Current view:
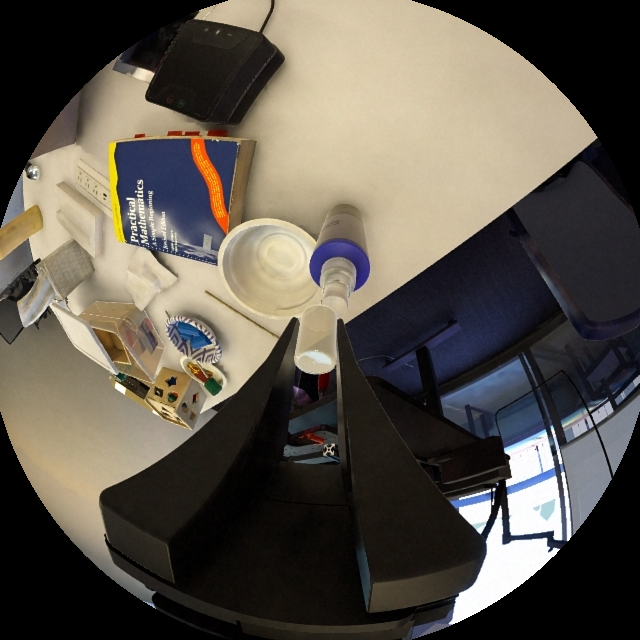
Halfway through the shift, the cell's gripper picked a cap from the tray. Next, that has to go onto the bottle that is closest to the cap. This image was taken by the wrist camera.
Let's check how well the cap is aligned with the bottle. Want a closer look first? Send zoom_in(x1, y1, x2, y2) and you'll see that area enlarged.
zoom_in(270, 290, 370, 390)
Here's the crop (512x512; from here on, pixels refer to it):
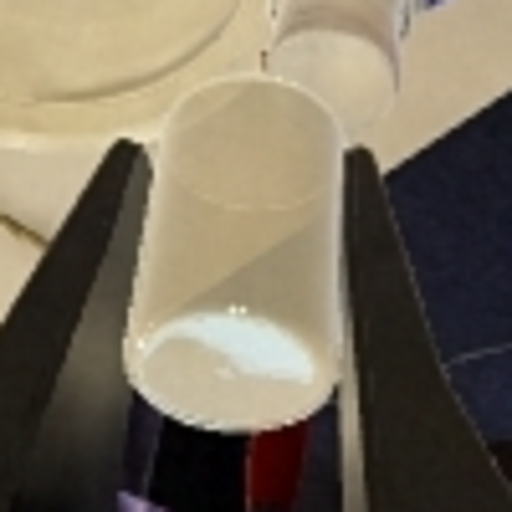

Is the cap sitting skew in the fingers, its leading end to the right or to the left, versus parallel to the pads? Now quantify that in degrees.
0°

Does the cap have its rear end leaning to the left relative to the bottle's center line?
no

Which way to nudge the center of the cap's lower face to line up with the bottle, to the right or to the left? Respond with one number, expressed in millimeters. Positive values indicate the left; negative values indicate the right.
-8.2

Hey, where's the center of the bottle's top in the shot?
(329, 87)

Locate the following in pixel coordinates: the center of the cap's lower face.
(252, 146)

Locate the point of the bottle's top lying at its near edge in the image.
(339, 32)

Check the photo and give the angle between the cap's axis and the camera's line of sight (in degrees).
43°

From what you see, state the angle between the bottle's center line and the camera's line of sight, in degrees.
39°

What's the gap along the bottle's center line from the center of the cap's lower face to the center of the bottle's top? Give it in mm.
12.6 mm

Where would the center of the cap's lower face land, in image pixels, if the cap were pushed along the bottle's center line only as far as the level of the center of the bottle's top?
(265, 80)

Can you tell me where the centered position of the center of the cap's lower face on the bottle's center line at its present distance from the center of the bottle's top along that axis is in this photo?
(321, 153)
